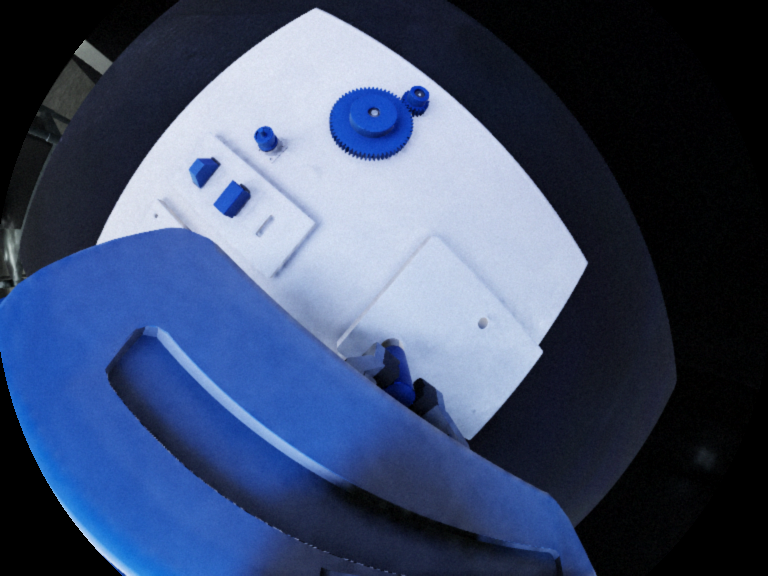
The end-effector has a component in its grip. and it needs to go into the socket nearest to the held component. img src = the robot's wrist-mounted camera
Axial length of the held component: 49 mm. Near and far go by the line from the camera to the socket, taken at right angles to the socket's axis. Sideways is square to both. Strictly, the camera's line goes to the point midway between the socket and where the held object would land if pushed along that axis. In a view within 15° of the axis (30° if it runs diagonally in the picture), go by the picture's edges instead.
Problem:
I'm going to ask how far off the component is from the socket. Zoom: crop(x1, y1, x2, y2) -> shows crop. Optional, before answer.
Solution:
crop(340, 290, 450, 400)
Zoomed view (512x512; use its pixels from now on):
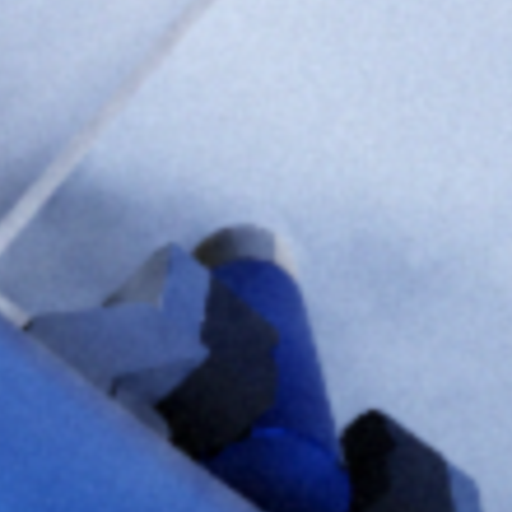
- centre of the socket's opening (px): [240, 279]
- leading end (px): [246, 311]
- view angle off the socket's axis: 22°
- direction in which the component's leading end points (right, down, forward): [-0.02, -0.13, 0.99]
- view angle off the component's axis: 22°
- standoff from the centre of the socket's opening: 22 mm
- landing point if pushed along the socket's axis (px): [217, 260]

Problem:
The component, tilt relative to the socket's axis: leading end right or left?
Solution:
right

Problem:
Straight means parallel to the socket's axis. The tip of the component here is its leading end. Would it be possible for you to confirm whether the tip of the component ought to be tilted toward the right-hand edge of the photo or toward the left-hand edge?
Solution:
It ought to be tilted toward the left-hand edge.

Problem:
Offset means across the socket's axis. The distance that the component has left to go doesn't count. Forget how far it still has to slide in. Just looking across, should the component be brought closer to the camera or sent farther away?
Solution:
farther away

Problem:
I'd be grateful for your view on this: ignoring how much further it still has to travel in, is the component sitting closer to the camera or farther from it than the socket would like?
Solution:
closer
